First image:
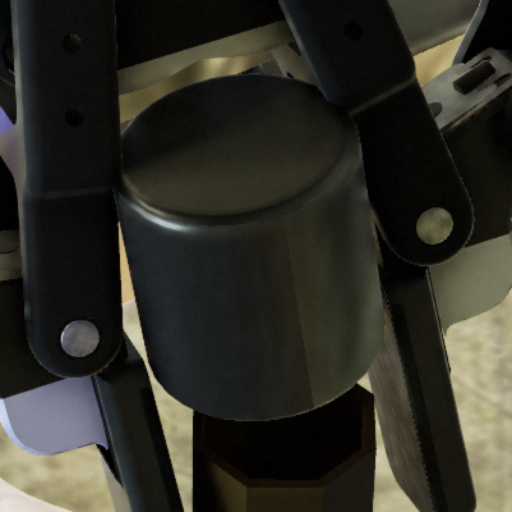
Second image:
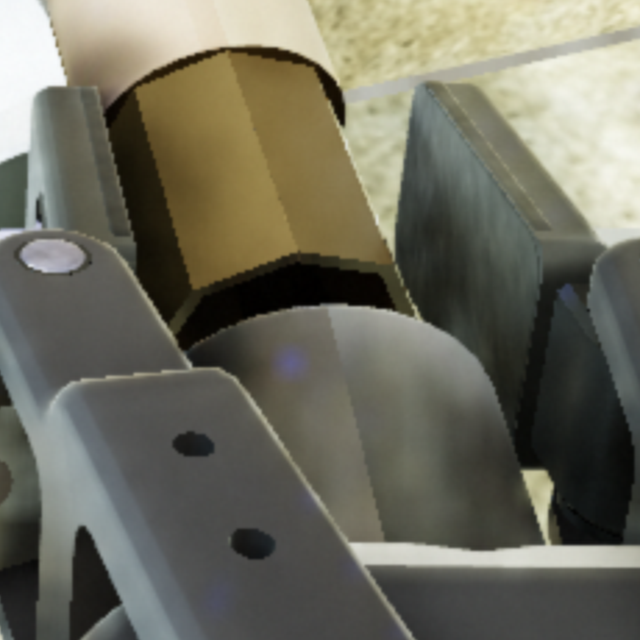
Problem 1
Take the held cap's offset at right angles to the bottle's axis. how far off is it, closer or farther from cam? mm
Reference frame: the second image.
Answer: closer, 4 mm
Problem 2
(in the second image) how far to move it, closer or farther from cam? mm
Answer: farther, 4 mm
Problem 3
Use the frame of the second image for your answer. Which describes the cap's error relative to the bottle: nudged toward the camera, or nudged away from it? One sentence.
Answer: It's nudged toward the camera.
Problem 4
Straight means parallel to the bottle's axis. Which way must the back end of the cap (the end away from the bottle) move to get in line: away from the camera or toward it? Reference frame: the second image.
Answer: Away from the camera
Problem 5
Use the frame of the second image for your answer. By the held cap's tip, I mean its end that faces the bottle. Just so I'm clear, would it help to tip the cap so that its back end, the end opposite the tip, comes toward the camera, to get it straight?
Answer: No
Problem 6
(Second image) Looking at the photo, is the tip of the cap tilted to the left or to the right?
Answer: To the right.
